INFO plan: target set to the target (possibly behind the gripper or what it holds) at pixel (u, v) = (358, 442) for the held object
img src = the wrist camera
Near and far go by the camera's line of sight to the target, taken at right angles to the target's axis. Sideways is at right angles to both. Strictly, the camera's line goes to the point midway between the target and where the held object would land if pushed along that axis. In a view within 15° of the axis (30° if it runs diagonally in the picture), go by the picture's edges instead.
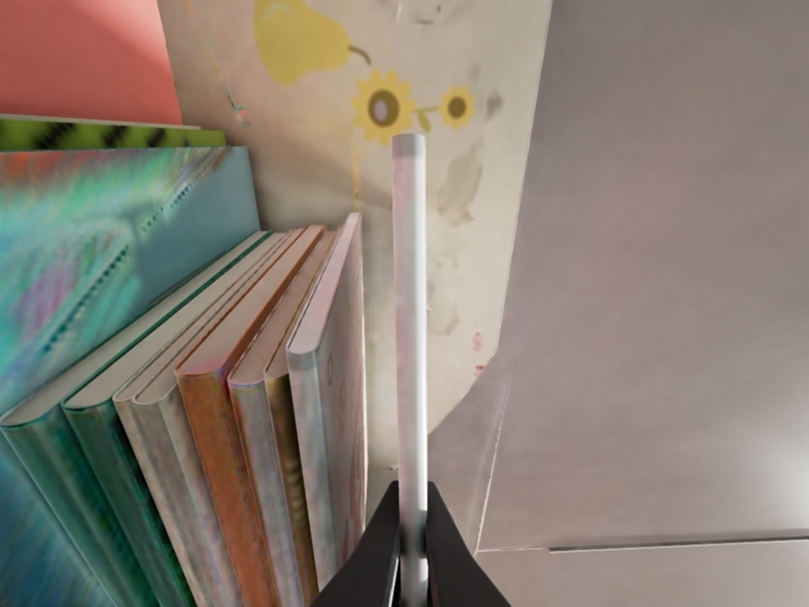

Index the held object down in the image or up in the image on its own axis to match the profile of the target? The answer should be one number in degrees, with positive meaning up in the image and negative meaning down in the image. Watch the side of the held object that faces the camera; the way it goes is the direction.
-15
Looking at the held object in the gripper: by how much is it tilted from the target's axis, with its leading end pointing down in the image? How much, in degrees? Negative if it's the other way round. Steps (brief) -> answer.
Leading end at x=407, y=437
10 mm back along its center line: x=428, y=437
If it were straight, that would be at x=428, y=436
The difference has a component of 0.5 px down in the image
At about 2.35 px/mm, that's 0.5 / 2.35 = 0.2 mm
Its back end leans asin(0.2 / 10) = 1° that way, so its leading end points up in the image
Final answer: -1
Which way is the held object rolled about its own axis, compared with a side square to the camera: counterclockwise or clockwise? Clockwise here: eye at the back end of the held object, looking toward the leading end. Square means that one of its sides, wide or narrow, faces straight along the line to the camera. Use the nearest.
Counterclockwise
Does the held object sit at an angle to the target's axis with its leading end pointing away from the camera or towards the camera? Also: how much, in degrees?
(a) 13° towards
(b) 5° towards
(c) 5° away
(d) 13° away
c
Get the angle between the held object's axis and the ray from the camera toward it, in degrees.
89°
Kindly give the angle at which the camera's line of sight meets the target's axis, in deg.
87°
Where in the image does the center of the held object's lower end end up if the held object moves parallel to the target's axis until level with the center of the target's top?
x=355, y=438
